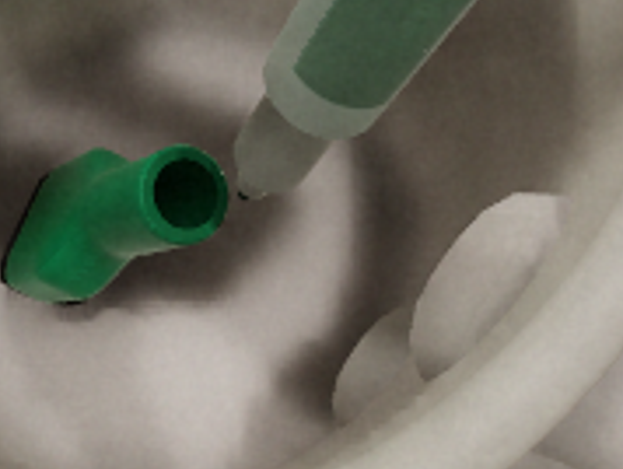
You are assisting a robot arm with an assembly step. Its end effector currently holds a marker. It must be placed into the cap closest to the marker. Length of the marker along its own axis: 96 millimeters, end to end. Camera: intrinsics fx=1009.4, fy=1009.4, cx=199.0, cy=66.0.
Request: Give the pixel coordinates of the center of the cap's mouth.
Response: (186, 193)
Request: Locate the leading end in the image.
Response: (243, 196)
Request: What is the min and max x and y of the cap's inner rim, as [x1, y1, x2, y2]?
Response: [153, 158, 218, 229]
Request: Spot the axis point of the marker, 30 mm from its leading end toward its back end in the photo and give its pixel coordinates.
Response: (365, 23)
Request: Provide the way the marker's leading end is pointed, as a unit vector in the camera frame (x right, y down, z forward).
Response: [-0.26, 0.52, 0.82]
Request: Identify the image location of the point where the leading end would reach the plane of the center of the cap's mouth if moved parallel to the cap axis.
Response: (210, 205)
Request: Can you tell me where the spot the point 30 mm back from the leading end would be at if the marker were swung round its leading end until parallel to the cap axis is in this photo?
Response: (441, 142)
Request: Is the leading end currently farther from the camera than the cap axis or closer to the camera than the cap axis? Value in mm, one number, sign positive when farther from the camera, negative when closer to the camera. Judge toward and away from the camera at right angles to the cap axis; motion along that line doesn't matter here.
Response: +2
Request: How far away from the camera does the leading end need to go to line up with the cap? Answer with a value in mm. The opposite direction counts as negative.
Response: -2
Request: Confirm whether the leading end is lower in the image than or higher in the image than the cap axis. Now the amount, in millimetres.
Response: Lower, 2 mm
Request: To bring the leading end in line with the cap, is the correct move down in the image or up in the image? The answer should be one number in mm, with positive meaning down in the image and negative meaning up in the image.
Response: -2
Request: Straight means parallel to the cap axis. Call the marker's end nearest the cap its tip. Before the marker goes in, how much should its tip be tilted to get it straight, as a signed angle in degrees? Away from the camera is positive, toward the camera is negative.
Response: -4°
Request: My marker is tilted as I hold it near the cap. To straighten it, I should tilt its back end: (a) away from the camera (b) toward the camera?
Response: a
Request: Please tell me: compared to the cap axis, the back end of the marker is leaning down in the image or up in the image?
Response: Up
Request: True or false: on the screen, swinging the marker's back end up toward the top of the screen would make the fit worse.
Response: True
